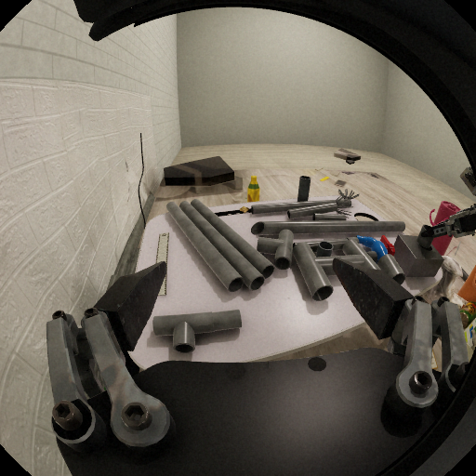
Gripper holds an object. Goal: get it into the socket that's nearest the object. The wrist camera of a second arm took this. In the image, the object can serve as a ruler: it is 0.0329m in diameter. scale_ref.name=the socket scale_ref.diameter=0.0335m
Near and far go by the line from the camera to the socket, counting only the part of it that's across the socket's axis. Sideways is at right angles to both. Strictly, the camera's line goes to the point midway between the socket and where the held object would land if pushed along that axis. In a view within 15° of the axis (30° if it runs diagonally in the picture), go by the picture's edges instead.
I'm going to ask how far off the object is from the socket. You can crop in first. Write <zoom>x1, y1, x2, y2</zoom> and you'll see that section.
<zoom>360, 200, 460, 300</zoom>
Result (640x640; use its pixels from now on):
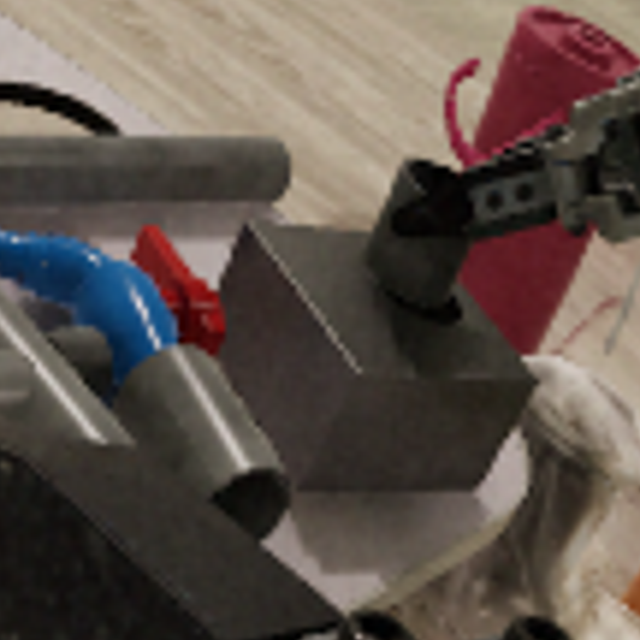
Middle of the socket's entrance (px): (420, 292)
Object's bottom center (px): (405, 275)
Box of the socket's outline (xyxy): [376, 261, 462, 324]
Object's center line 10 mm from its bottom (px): (417, 248)
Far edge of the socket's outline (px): (428, 273)
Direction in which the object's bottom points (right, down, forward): [0.02, 0.82, 0.57]
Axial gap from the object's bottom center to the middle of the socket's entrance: 2.7 mm
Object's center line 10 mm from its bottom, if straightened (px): (417, 248)
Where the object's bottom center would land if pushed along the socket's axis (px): (402, 282)
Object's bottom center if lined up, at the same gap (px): (423, 285)
